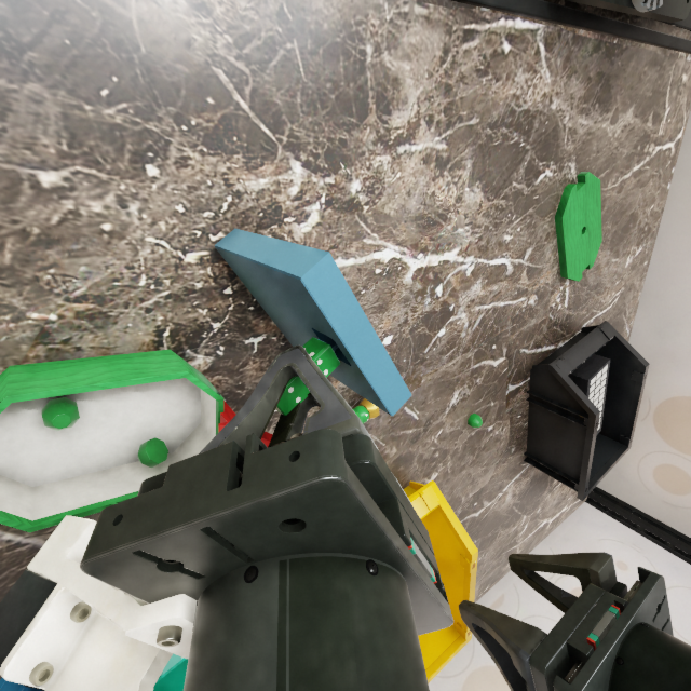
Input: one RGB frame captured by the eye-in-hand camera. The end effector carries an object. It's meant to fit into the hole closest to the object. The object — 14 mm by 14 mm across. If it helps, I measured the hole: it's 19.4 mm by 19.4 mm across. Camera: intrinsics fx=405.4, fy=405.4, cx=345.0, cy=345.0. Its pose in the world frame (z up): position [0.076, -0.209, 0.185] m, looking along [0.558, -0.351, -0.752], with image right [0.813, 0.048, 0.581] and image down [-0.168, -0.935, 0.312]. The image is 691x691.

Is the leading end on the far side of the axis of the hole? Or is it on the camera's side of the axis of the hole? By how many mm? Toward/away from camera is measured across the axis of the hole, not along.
Unclear from this view: somewhere between 3.0 mm to the camera's side and 7.0 mm to the far side. A closer look or another angle would help.
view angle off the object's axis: 72.4°
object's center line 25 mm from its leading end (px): [289, 386]
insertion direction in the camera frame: [0.69, -0.68, 0.25]

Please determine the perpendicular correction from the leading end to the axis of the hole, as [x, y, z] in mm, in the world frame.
[-0.9, 1.3, 2.8]

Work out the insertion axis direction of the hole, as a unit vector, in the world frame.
[0.81, 0.59, 0.00]
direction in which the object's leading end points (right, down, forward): [0.67, -0.66, 0.34]

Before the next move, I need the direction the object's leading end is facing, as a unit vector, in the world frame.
[0.85, 0.53, -0.07]
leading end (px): [327, 349]
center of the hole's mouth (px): [331, 346]
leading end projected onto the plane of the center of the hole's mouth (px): [329, 347]

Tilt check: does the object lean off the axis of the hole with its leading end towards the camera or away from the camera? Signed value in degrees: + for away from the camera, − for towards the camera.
5.7
